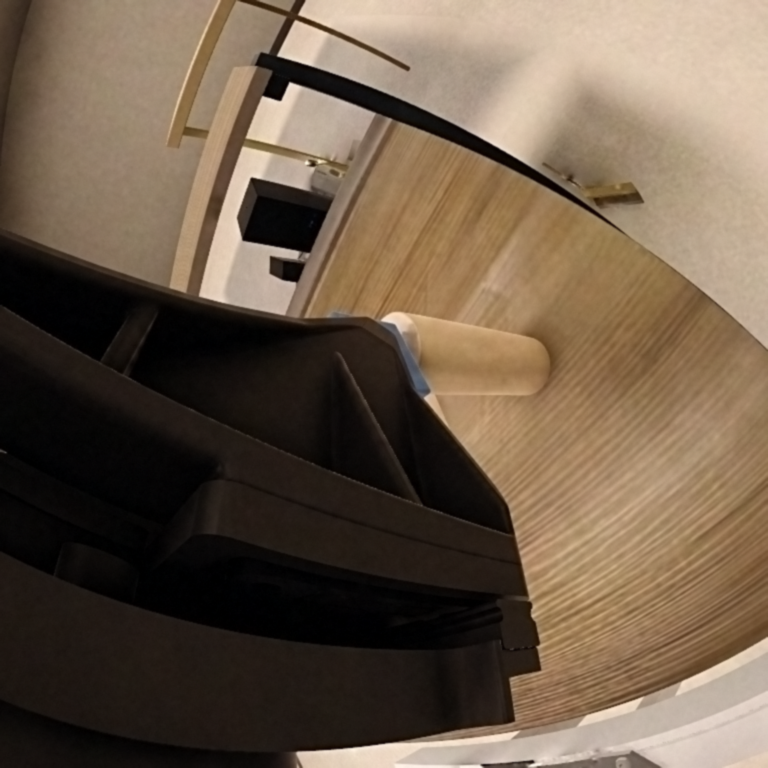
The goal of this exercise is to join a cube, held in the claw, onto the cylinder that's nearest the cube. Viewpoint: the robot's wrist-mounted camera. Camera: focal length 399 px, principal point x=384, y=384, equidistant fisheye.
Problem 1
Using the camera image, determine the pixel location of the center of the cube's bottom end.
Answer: x=382, y=380
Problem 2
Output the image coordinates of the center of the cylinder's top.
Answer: x=391, y=352
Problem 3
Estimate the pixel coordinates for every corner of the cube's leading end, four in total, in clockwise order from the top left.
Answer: x=339, y=371, x=395, y=322, x=432, y=392, x=369, y=436
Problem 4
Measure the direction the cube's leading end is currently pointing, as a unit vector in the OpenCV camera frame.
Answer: [0.61, 0.01, 0.79]
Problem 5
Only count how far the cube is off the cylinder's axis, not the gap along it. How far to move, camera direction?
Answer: 5.6 mm away from the camera.
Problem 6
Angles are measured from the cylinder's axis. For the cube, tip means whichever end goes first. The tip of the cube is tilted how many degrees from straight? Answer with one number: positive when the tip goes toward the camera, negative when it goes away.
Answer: -15.3°
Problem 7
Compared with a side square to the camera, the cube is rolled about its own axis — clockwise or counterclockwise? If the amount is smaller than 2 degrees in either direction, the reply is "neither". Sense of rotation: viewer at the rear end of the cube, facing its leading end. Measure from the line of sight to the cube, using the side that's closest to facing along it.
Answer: Counterclockwise
